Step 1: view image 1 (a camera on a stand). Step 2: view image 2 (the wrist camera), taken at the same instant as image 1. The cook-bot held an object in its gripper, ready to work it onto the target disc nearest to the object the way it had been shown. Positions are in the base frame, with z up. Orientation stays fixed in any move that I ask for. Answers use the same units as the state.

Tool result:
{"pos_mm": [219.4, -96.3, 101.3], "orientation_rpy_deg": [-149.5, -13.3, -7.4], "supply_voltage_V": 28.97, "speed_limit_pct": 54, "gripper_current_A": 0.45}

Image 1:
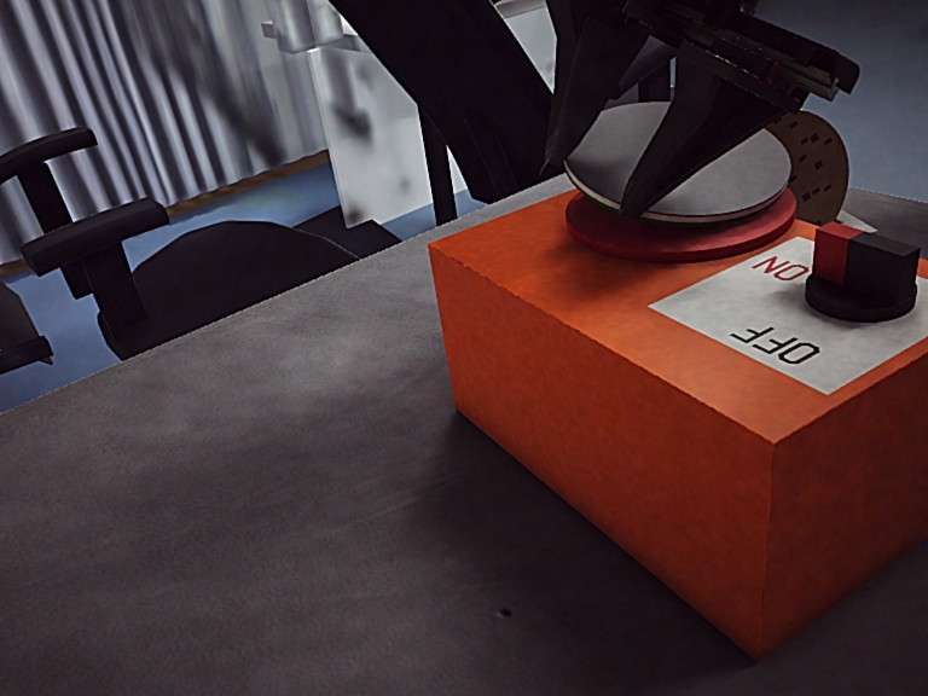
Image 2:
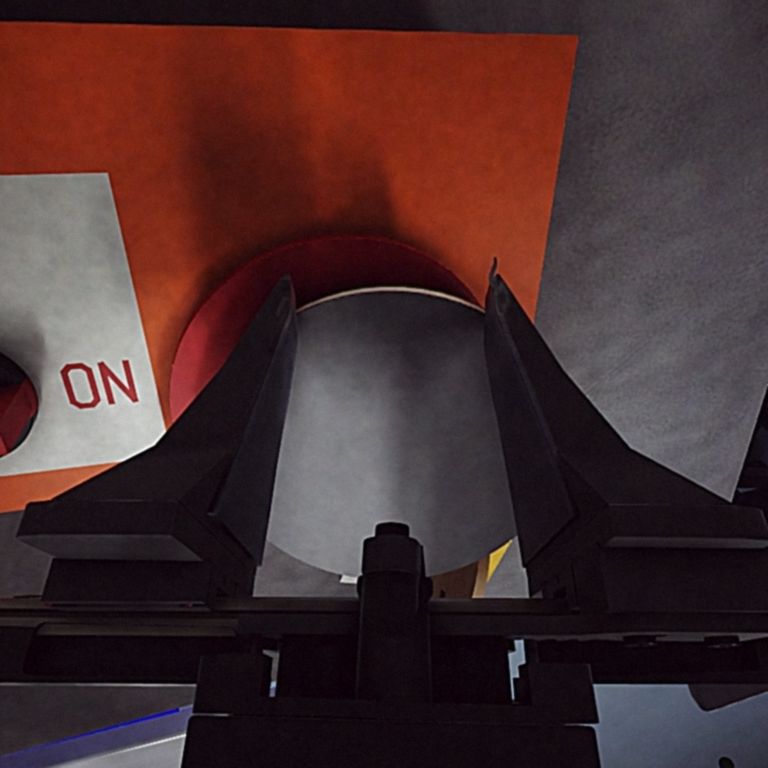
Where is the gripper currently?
[219.4, -96.3, 101.3]
